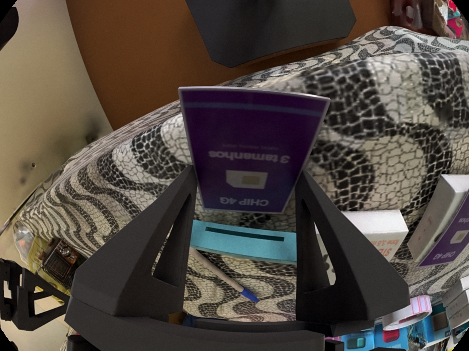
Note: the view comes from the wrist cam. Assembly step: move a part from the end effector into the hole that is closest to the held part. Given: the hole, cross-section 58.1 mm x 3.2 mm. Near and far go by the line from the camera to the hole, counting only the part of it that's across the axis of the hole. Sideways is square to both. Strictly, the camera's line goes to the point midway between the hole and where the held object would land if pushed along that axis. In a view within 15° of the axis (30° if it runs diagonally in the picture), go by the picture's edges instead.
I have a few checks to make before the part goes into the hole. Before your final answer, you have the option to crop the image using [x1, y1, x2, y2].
[110, 70, 330, 290]
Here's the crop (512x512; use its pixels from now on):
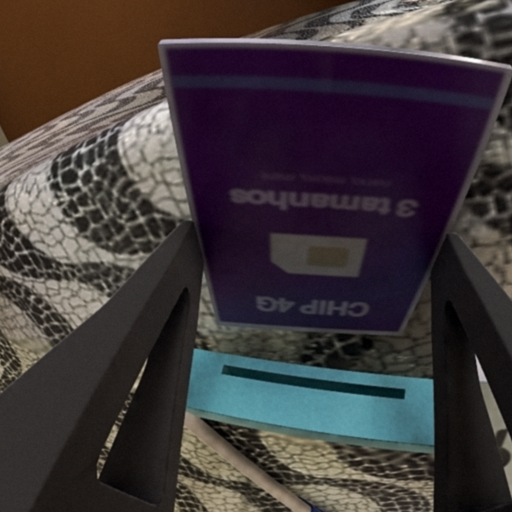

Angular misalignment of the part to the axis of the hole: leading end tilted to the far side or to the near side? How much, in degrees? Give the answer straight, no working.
1° to the near side

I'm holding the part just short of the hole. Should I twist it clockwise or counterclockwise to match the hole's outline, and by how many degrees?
Clockwise, 8 degrees.

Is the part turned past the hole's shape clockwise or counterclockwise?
counterclockwise

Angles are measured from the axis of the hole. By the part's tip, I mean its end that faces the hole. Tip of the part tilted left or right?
Left

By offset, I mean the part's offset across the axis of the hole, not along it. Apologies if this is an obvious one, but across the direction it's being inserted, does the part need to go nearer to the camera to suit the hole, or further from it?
nearer

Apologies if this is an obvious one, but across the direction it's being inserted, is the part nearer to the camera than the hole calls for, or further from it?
further

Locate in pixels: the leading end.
[309, 329]

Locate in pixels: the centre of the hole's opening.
[310, 383]

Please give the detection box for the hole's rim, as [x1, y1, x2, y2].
[221, 364, 405, 399]

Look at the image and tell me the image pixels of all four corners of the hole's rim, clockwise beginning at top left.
[223, 364], [405, 389], [404, 399], [221, 373]

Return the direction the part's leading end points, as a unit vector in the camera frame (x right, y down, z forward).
[-0.02, 0.61, 0.79]

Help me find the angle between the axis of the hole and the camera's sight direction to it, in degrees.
16

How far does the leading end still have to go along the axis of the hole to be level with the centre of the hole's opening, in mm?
6.4 mm

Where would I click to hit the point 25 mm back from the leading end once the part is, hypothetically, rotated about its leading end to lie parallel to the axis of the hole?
[294, 295]

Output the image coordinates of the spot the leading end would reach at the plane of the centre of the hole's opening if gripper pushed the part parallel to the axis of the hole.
[312, 336]

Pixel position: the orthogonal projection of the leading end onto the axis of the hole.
[306, 378]
